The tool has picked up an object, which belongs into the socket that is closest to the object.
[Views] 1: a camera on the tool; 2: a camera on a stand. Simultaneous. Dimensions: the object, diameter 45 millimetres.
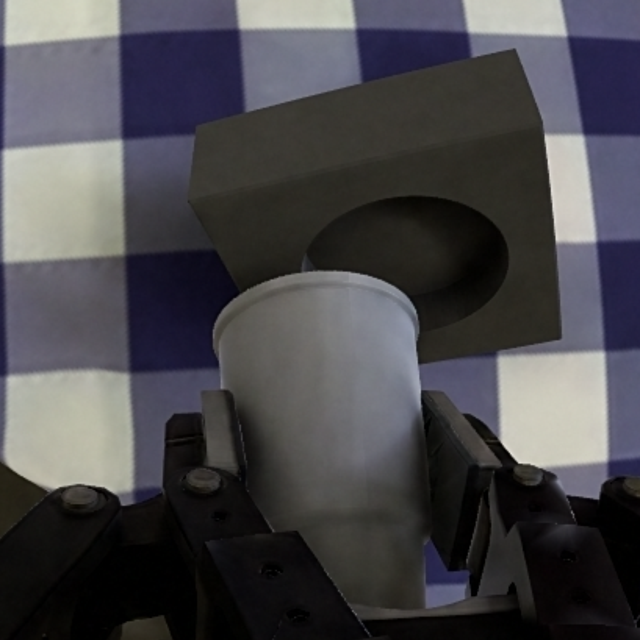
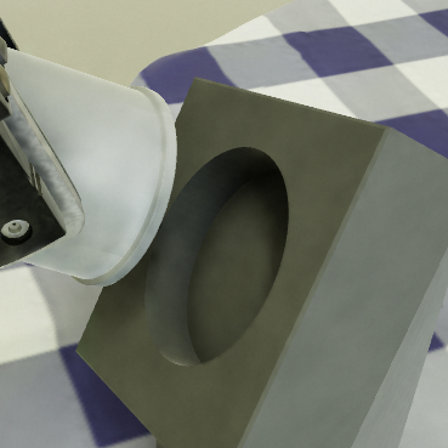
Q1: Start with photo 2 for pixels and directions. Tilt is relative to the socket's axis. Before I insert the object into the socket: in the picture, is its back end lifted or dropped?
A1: Dropped

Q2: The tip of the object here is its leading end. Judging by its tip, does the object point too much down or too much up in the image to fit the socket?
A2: up

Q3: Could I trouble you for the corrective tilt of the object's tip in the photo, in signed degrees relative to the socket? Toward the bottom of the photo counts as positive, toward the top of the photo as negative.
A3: +4°

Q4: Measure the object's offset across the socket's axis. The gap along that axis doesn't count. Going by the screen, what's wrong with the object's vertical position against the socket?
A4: It's high

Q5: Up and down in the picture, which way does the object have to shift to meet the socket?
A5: Down

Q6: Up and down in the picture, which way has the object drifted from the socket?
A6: Up

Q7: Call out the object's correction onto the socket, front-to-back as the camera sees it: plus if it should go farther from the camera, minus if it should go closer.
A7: -20.3 mm

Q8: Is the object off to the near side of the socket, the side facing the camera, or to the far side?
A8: far

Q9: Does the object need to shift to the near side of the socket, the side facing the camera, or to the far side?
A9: near

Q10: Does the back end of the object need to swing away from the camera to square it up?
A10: Yes

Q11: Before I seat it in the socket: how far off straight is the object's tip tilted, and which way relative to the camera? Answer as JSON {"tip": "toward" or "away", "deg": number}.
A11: {"tip": "away", "deg": 3}

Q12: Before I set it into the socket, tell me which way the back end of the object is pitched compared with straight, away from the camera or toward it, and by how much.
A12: Toward the camera by 3°
